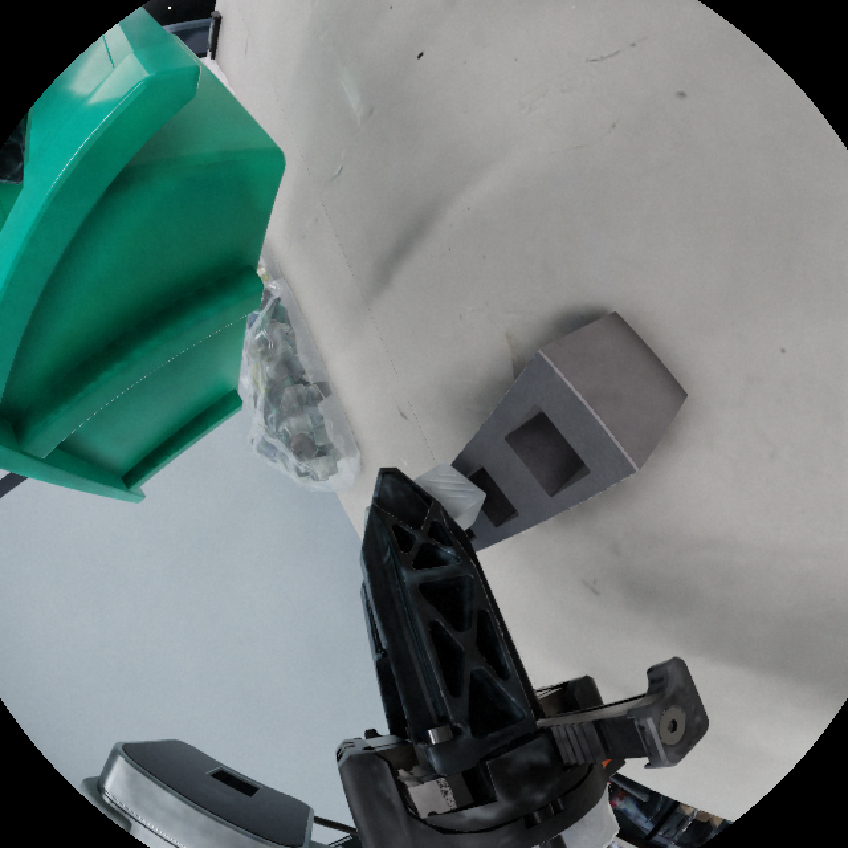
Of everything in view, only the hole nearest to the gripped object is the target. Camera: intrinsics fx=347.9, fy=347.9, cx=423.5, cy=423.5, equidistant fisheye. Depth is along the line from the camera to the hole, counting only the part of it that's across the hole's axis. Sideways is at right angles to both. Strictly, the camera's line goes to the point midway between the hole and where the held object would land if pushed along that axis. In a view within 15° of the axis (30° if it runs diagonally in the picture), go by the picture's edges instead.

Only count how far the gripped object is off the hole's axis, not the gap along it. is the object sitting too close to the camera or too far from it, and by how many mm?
too far from the camera, 6.8 mm
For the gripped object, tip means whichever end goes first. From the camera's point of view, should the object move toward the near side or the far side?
Toward the near side.
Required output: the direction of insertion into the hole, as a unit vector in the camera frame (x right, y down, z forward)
[0.78, -0.42, 0.46]
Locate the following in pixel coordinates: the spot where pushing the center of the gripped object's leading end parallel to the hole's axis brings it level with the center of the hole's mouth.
(468, 486)
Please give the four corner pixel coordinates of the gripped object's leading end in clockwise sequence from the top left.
(444, 459), (488, 493), (474, 523), (436, 491)
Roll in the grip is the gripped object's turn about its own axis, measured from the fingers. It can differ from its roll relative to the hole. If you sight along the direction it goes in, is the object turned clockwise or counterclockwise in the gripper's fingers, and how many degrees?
Counterclockwise, 6 degrees
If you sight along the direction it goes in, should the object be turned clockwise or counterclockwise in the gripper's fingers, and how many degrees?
Clockwise, 6 degrees
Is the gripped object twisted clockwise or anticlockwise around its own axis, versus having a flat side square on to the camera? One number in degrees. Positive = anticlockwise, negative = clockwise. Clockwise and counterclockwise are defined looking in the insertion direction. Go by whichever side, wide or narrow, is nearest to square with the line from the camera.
23
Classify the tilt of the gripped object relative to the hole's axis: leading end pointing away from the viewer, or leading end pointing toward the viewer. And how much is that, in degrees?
Away, 11°
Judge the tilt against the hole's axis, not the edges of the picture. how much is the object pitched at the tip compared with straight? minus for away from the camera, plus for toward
-11°
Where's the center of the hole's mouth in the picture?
(488, 497)
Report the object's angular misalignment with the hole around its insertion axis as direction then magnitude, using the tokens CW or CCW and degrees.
CCW 20
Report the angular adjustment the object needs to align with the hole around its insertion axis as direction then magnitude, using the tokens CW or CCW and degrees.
CW 20
